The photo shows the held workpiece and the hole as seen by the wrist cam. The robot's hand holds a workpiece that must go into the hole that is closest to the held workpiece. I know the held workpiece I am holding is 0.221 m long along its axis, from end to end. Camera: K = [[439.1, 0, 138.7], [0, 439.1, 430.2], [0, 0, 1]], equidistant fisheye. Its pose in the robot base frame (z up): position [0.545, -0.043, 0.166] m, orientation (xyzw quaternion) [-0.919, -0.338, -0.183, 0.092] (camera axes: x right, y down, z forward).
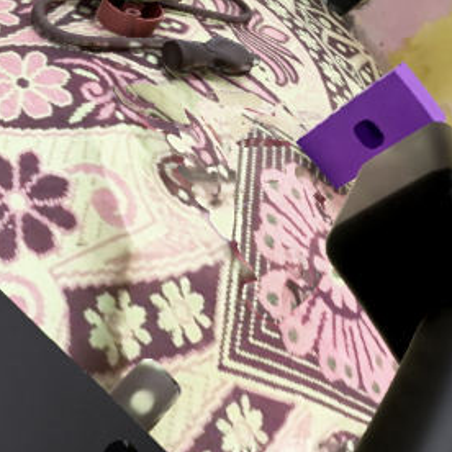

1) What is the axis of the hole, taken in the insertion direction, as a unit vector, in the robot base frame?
[0.00, 1.00, 0.00]
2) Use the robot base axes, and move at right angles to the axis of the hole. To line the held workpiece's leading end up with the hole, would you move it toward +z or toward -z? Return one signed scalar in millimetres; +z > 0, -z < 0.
14.7
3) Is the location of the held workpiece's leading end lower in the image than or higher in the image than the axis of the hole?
Lower
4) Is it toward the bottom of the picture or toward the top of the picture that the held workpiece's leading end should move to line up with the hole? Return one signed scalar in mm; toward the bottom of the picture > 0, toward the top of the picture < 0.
-12.3
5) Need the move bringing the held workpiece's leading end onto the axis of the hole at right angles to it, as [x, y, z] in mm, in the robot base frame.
[1.0, 0.0, 14.7]
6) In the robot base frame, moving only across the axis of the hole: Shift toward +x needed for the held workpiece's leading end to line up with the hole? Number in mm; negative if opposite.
1.0
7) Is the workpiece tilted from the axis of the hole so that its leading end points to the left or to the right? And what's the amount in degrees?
6 degrees right
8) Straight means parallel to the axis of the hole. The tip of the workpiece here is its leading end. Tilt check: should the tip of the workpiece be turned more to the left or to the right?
left
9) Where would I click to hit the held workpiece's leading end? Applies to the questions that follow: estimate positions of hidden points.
(163, 374)
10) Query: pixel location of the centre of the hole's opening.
(368, 134)
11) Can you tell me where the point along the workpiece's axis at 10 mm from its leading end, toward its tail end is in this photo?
(145, 394)
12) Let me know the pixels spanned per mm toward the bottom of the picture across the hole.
1.3
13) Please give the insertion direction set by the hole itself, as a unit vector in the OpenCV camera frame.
[0.59, -0.75, 0.29]
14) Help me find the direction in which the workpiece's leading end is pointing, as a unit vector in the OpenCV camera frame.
[0.66, -0.73, 0.16]
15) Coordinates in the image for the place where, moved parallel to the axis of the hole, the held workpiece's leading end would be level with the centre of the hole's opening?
(352, 143)
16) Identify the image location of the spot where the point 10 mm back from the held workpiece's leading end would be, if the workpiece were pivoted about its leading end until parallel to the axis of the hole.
(147, 395)
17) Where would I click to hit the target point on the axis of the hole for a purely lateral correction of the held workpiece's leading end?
(185, 369)
